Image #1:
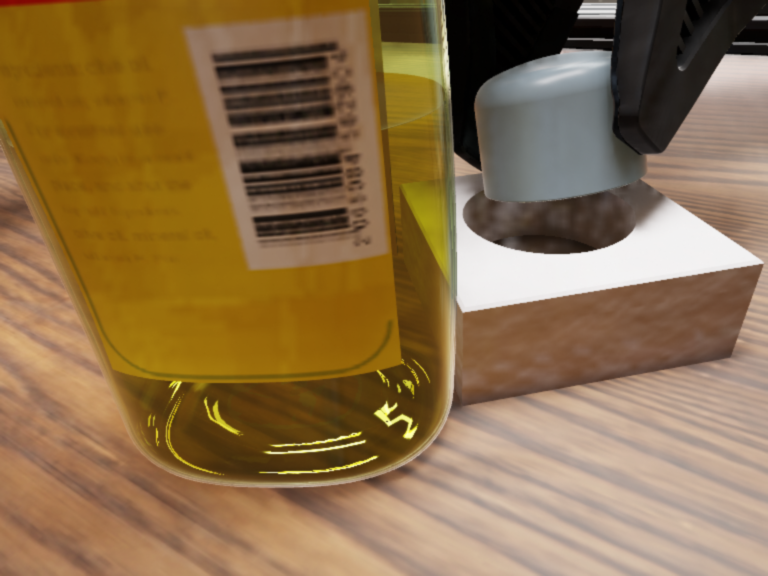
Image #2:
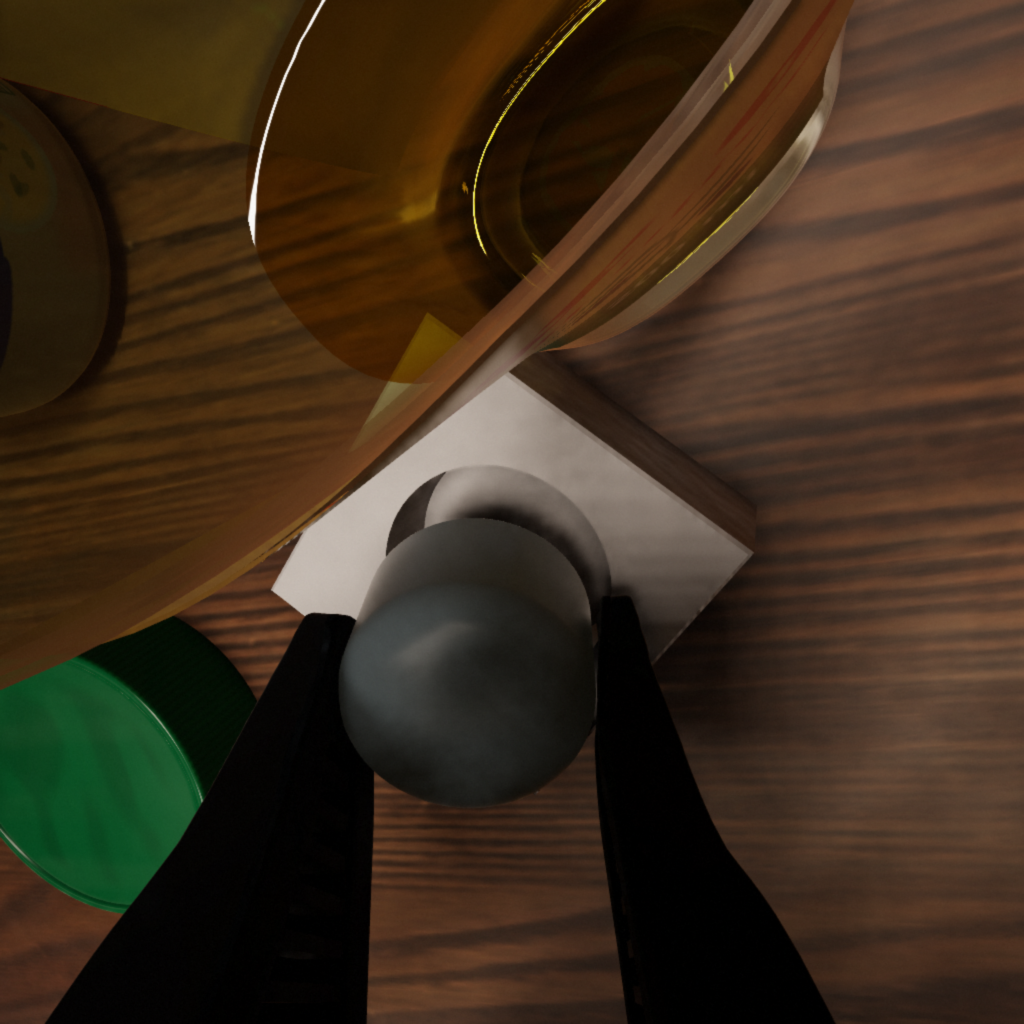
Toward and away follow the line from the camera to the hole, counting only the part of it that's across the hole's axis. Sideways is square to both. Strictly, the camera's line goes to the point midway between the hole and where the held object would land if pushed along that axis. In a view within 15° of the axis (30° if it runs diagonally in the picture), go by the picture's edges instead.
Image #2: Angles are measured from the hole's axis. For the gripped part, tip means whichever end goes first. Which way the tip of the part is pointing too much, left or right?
It points too much to the left.
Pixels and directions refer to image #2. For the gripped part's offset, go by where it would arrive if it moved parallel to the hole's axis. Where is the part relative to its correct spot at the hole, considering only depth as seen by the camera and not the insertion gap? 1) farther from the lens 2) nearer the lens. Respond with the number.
1
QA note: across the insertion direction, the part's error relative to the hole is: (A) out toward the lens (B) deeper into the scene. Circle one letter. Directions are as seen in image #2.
B
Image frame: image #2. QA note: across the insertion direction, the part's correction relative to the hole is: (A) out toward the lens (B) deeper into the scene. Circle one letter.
A
